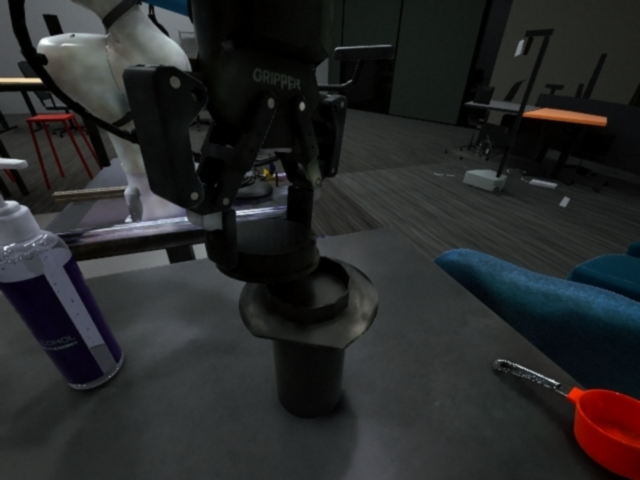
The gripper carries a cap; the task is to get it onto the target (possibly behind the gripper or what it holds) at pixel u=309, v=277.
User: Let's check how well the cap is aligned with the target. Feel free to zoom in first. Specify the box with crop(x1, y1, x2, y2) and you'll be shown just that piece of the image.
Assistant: crop(100, 100, 390, 390)
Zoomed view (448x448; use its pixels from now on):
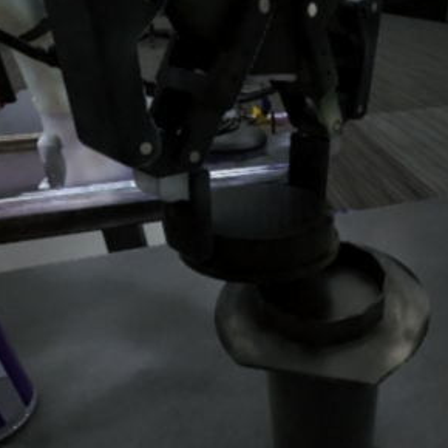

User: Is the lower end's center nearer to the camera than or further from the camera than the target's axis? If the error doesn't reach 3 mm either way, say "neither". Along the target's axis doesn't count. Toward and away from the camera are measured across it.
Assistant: further

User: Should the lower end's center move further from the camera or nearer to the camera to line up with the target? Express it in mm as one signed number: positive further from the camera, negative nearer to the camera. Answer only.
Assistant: -10

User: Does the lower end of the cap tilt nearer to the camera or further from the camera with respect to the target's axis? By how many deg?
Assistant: 7 degrees nearer

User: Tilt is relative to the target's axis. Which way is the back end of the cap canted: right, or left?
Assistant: It's canted right.

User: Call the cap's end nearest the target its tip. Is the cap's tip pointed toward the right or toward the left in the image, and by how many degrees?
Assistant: Toward the left, 4°
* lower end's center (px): [260, 242]
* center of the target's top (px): [323, 274]
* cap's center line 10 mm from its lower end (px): [260, 223]
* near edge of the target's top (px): [329, 322]
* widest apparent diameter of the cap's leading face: 161 px
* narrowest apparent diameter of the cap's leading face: 73 px
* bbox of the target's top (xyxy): [256, 238, 389, 322]
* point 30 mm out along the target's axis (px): [322, 221]
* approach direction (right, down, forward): [-0.02, 0.86, 0.52]
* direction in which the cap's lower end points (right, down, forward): [-0.07, 0.92, 0.39]
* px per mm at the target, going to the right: 2.1
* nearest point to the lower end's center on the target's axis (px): [322, 251]
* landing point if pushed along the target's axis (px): [262, 266]
